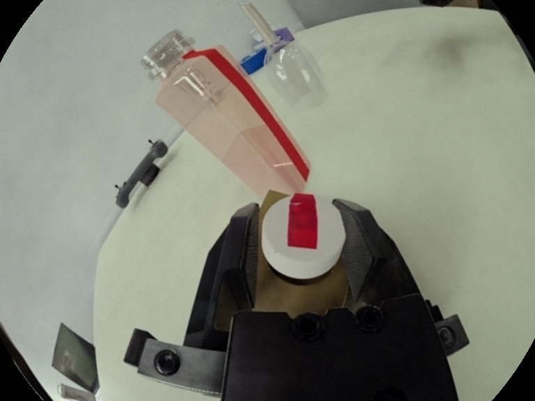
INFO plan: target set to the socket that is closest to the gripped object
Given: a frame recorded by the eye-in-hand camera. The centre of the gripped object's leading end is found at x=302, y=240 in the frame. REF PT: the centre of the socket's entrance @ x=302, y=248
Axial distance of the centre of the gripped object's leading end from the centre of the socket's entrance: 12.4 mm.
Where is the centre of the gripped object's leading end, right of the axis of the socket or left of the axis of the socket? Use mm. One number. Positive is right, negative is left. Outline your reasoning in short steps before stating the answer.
Leading end at x=302, y=240, socket at x=302, y=248
Gap along the axis ≈ 12.4 mm
Pushed straight in, it lands at x=301, y=249
Its miss has a component of 1.5 px left
Scale that way ≈ 1.8 px/mm
Offset = 1.5 / 1.8 = 0.8 mm
Answer: -0.8
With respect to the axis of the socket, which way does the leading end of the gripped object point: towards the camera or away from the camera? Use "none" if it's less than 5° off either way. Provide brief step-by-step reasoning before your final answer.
Leading end at x=302, y=240
10 mm back along its center line: x=304, y=229
If it were straight, that would be at x=303, y=232
The difference has a component of 2.4 px away from the camera
At about 1.96 px/mm, that's 2.4 / 1.96 = 1.2 mm
Its back end leans asin(1.2 / 10) = 7° that way, so its leading end points towards the camera
Answer: towards
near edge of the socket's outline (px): x=296, y=285
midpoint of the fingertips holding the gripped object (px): x=300, y=203
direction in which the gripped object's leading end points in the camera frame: [0.06, 0.66, 0.75]
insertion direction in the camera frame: [0.09, 0.56, 0.82]
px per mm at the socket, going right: 1.8
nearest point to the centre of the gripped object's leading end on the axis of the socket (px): x=304, y=239
